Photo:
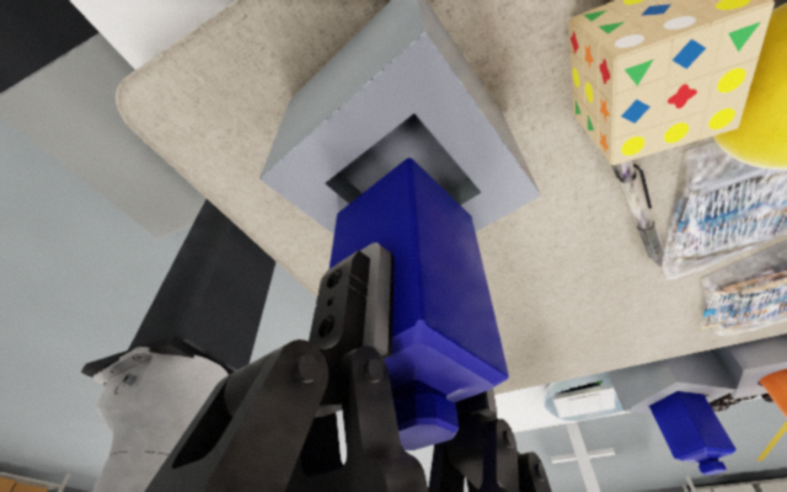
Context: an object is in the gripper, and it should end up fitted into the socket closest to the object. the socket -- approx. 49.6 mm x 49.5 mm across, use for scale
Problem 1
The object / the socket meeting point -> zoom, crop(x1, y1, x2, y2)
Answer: crop(210, 22, 680, 492)
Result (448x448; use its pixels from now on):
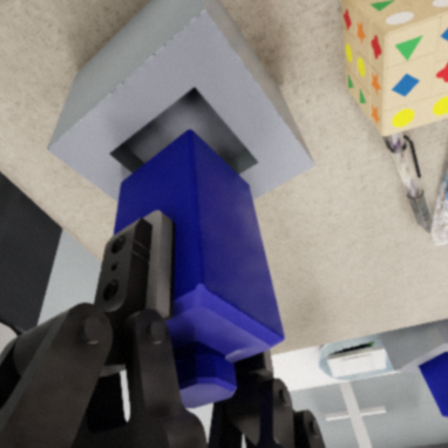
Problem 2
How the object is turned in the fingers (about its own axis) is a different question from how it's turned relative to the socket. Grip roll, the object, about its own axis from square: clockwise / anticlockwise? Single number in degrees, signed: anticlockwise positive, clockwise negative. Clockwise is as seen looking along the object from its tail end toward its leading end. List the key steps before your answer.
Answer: Across its leading end, its midline runs from [152, 206] to [222, 158]
Square in the fingers, that would run from [152, 206] to [223, 158]
So it's rolled about 1° anticlockwise
Answer: 1
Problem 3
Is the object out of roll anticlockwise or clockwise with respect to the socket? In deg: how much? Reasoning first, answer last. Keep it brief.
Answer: Across its leading end, its midline runs from [152, 206] to [222, 158]
Matched to the socket, that would run from [151, 205] to [224, 159]
So it's rolled about 3° anticlockwise
Answer: 3° anticlockwise
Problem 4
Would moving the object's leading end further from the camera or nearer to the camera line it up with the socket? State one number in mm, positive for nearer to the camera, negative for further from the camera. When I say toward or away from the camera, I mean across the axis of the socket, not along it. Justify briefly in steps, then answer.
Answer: Leading end at [185, 183], socket at [185, 158]
Gap along the axis ≈ 4.1 mm
Pushed straight in, it lands at [185, 178]
Its miss has a component of 20.3 px further from the camera
Scale that way ≈ 1.66 px/mm
Offset = 20.3 / 1.66 = 12.2 mm
Answer: 12.2
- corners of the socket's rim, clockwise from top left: [108, 153], [194, 85], [259, 162], [178, 211]
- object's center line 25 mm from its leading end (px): [187, 222]
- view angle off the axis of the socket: 37°
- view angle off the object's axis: 41°
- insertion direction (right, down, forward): [-0.02, -0.71, 0.70]
